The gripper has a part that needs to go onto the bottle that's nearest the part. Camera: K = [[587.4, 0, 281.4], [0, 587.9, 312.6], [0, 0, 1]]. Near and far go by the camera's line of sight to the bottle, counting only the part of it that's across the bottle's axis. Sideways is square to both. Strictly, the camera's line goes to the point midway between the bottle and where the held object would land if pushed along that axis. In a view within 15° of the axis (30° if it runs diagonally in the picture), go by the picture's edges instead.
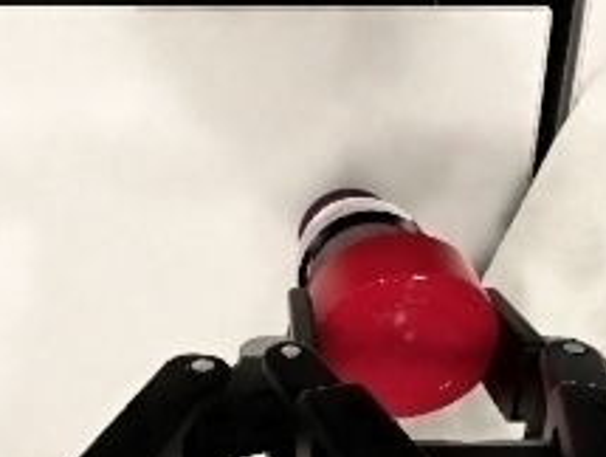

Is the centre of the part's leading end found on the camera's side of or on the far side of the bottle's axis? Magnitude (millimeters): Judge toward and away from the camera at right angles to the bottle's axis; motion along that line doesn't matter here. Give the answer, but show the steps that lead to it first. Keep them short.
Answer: Leading end at [390, 308], bottle at [373, 290]
Gap along the axis ≈ 17.9 mm
Pushed straight on, it lands at [382, 292]
Its miss has a component of 6.4 px away from the camera
Scale that way ≈ 3.07 px/mm
Offset = 6.4 / 3.07 = 2.1 mm
Answer: far side, 2.1 mm
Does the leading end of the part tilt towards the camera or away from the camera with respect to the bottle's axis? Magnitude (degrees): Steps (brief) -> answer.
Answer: If it were straight, the part would be seen about 18° from end-on
It's seen about 38° from end-on
Its tail end leans 38 - 18 = 20° away from the camera, so its leading end points towards the camera
Answer: towards, 20°
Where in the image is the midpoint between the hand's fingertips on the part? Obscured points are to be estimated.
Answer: [387, 315]
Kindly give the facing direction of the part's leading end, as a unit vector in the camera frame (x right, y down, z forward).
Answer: [-0.03, -0.60, 0.80]
